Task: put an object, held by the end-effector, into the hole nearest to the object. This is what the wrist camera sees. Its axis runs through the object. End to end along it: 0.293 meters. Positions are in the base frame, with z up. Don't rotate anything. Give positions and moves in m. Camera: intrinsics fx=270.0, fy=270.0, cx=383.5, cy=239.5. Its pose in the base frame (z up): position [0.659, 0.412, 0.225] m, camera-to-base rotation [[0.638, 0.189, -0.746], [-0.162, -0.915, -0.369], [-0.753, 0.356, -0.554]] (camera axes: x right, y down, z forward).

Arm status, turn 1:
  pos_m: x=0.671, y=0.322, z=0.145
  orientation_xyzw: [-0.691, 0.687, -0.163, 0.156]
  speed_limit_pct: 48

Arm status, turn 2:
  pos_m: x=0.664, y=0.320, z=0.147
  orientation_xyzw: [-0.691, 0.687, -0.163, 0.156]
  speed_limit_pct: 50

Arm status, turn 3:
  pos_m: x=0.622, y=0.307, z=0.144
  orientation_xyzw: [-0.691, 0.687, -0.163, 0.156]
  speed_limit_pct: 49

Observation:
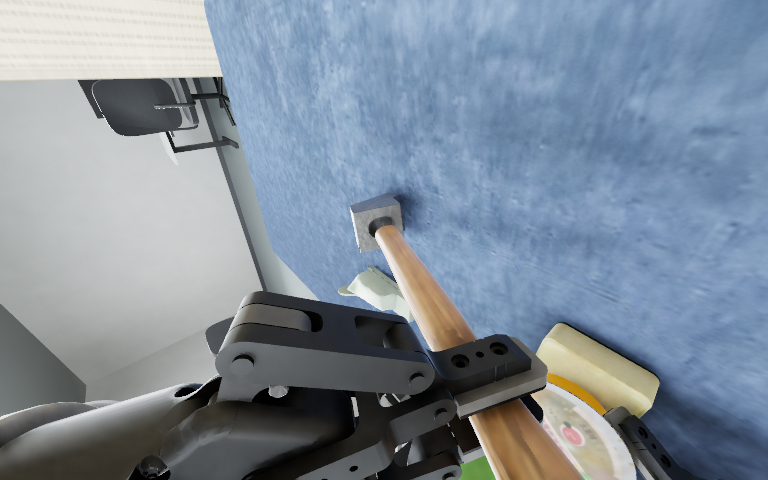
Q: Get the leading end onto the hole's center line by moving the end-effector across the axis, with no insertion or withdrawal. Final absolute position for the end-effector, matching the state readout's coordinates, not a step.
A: x=0.622, y=0.309, z=0.145
